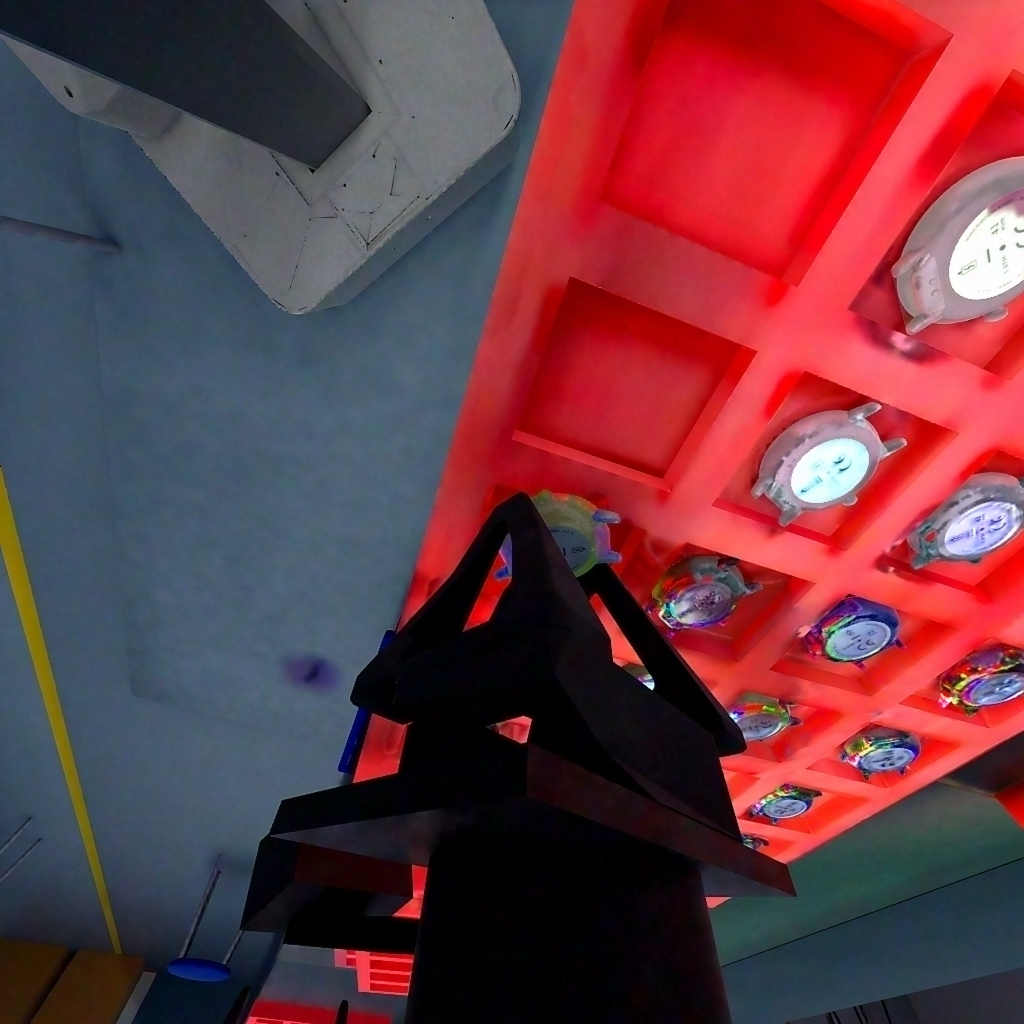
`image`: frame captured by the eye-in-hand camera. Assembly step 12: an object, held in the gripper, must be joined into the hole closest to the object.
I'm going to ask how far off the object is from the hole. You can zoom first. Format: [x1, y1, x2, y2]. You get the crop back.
[320, 280, 790, 750]
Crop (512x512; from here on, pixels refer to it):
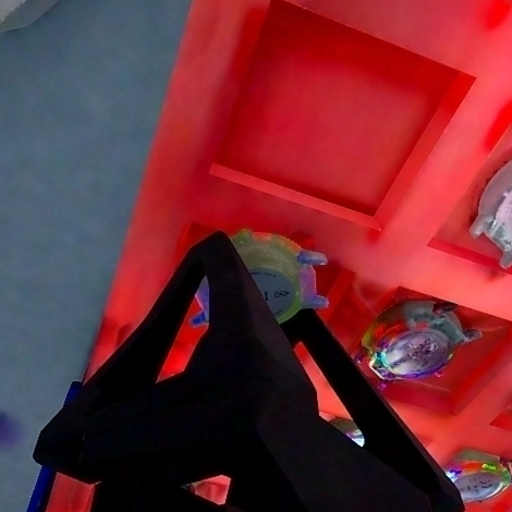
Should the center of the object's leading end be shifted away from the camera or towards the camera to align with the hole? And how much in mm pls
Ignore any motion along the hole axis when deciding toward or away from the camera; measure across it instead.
Away, 22.0 mm
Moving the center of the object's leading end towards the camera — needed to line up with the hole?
No
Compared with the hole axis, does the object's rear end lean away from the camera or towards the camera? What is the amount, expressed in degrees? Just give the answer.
Away, 8 deg
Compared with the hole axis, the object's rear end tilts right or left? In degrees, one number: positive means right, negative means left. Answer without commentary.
2
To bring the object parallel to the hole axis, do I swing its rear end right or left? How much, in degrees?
Left, 2 deg
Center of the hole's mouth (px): (248, 305)
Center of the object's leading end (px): (252, 276)
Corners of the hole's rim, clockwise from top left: (191, 220), (357, 272), (294, 373), (150, 334)
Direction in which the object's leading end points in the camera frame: [-0.03, -0.64, 0.77]
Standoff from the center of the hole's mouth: 11.3 mm
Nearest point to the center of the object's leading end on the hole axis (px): (250, 323)
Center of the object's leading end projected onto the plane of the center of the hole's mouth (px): (250, 259)
